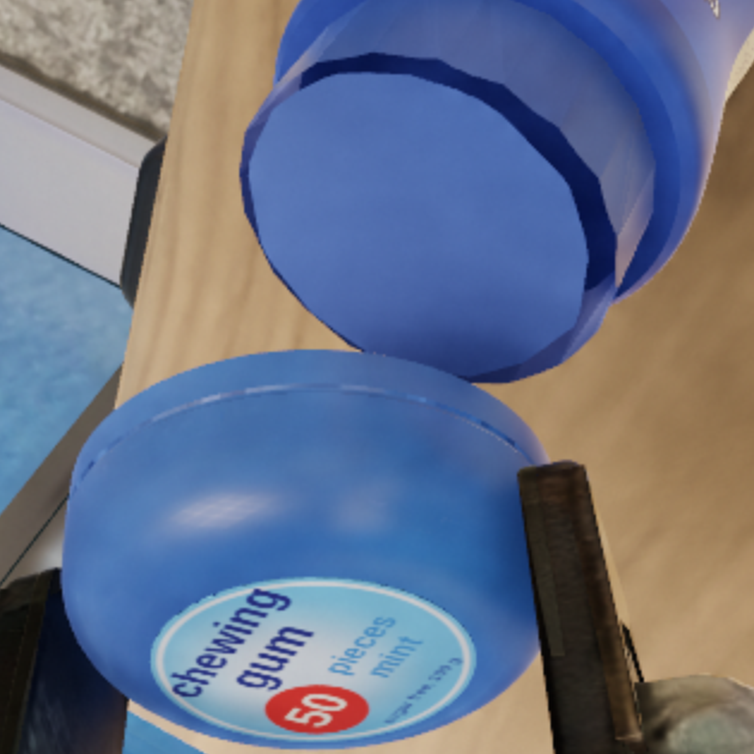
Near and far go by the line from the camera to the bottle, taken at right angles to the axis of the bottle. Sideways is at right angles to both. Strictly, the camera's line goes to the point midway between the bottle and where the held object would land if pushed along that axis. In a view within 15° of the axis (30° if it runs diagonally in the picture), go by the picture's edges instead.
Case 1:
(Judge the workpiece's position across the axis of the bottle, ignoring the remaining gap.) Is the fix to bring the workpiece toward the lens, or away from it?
Toward the lens, 18.1 mm.

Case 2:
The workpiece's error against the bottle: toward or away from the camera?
Away

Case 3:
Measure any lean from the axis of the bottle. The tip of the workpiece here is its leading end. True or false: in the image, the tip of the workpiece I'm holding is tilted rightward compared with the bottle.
False

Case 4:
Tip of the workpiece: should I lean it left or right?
Right.

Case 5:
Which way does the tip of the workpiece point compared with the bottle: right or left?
Left
